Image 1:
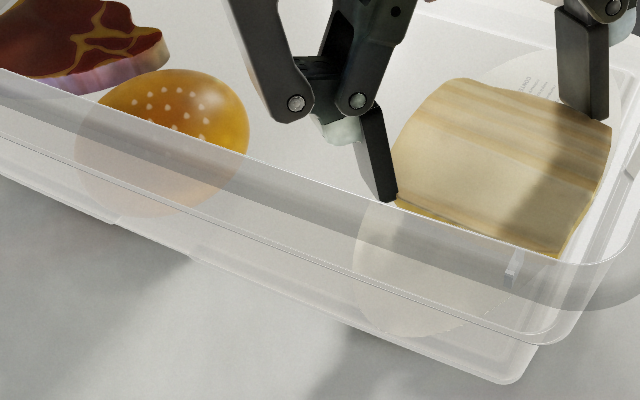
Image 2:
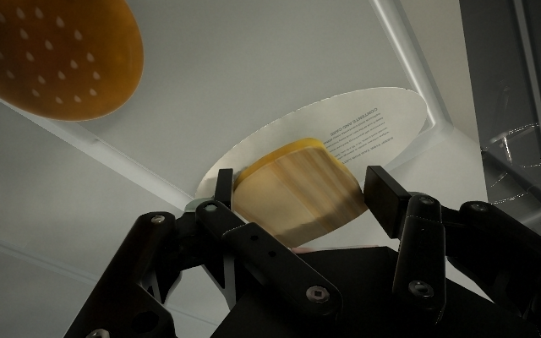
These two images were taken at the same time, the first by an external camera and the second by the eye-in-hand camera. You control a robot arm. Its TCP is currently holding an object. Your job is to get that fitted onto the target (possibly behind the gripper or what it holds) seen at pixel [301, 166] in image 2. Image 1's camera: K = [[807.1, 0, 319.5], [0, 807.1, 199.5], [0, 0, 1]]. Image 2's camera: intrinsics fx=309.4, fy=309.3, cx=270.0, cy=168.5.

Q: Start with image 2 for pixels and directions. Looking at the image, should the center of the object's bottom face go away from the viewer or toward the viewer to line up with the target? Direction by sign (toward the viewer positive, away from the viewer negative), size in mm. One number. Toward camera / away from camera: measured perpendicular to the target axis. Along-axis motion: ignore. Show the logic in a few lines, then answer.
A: Image 2: leading end at (297, 193), target at (301, 166)
Image 1: leading end at (494, 169), target at (492, 176)
Let g be the gap along the axis, d the offset away from image 2's camera, and s the offset to the right in image 2
s ≈ -5.5 mm
In image 2 it looks 14.4 mm out along the axis: 0.67 g + 0.74 d + 0.02 s = 14.4
In image 1 it looks 2.4 mm out along the axis: 0.6 g - 0.57 d + 0.57 s = 2.4
Solving: g = 15.0 mm, d = 6.1 mm
So: 6.1

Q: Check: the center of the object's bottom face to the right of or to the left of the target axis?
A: Left

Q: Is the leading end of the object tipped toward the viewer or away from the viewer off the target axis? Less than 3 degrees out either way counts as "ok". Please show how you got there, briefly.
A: If it were straight, the object would be seen about 47° from end-on
It's seen about 47° from end-on
Its rear end leans 47 - 47 = 0°
So: ok

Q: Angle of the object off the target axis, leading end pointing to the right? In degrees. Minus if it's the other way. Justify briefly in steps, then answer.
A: Leading end at (297, 193)
10 mm back along its center line: (300, 206)
If it were straight, that would be at (300, 206)
The difference has a component of 0.0 px to the right
At about 1.88 px/mm, that's 0.0 / 1.88 = 0.0 mm
Its rear end leans asin(0.0 / 10) = 0° that way
So: 0
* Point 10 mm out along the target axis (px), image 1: (493, 159)
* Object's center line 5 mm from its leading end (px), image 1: (494, 160)
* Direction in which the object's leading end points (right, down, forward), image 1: [0.13, 0.57, 0.81]
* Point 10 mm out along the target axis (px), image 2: (304, 177)
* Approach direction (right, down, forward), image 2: [-0.08, -0.66, 0.75]
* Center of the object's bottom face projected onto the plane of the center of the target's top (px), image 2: (294, 175)
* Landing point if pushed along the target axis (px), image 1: (492, 194)

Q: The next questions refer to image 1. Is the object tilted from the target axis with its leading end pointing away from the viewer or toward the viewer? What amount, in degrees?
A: 0 degrees
